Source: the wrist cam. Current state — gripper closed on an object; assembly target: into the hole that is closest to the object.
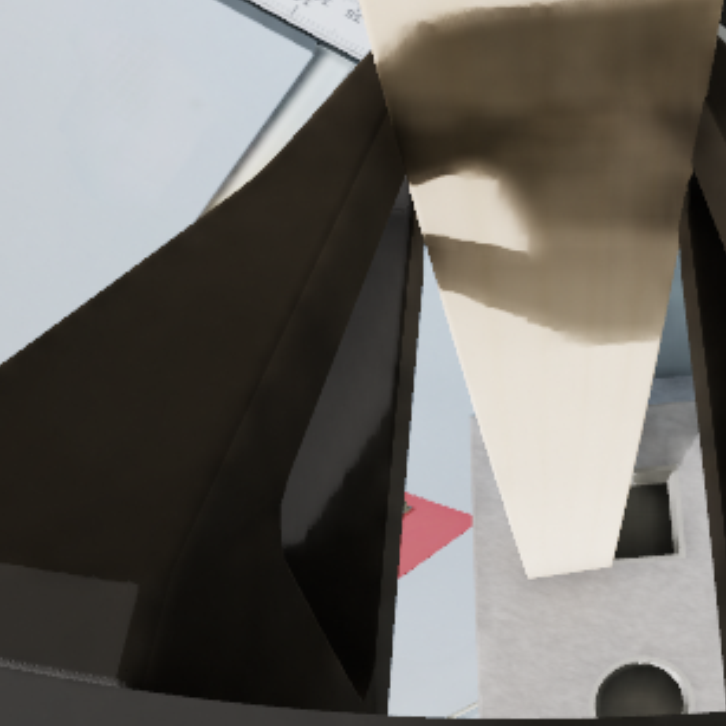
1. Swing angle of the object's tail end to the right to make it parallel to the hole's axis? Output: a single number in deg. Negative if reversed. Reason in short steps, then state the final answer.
Leading end at x=564, y=536
50 mm back along its center line: x=562, y=508
If it were straight, that would be at x=560, y=511
The difference has a component of 2.0 px to the right
At about 3.73 px/mm, that's 2.0 / 3.73 = 0.5 mm
Its tail end leans asin(0.5 / 50) = 1° that way, so its leading end points to the left
Answer: -1
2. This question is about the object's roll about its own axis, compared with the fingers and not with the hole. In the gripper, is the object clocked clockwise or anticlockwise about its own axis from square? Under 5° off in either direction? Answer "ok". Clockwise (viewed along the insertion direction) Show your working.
Across its leading end, its midline runs from x=522, y=542 to x=605, y=530
Square in the fingers, that would run from x=521, y=537 to x=606, y=535
So it's rolled about 8° anticlockwise
Answer: anticlockwise
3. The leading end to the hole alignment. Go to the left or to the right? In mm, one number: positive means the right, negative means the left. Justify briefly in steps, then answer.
Leading end at x=564, y=536, hole at x=628, y=515
Gap along the axis ≈ 0.4 mm
Pushed straight in, it lands at x=564, y=536
Its miss has a component of 64.4 px to the left
Scale that way ≈ 3.24 px/mm
Offset = 64.4 / 3.24 = 19.9 mm
Answer: +19.9
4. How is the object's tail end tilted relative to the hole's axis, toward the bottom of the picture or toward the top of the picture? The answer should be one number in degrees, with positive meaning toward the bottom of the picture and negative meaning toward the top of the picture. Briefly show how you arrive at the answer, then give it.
Leading end at x=564, y=536
50 mm back along its center line: x=562, y=508
If it were straight, that would be at x=560, y=511
The difference has a component of 3.2 px toward the top of the picture
At about 3.51 px/mm, that's 3.2 / 3.51 = 0.9 mm
Its tail end leans asin(0.9 / 50) = 1° that way, so its leading end points toward the bottom of the picture
Answer: -1
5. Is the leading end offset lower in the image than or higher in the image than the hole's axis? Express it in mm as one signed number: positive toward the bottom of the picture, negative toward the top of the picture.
+6.3
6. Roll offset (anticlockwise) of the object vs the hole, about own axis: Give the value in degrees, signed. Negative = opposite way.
+6
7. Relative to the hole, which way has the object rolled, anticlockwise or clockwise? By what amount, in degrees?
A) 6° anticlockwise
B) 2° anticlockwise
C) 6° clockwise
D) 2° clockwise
A
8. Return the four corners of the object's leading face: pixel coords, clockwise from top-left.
x=516, y=506, x=599, y=494, x=612, y=566, x=527, y=578
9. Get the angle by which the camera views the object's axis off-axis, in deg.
9
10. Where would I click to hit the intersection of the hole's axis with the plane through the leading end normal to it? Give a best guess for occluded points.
x=628, y=515
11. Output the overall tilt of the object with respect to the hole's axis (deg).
1
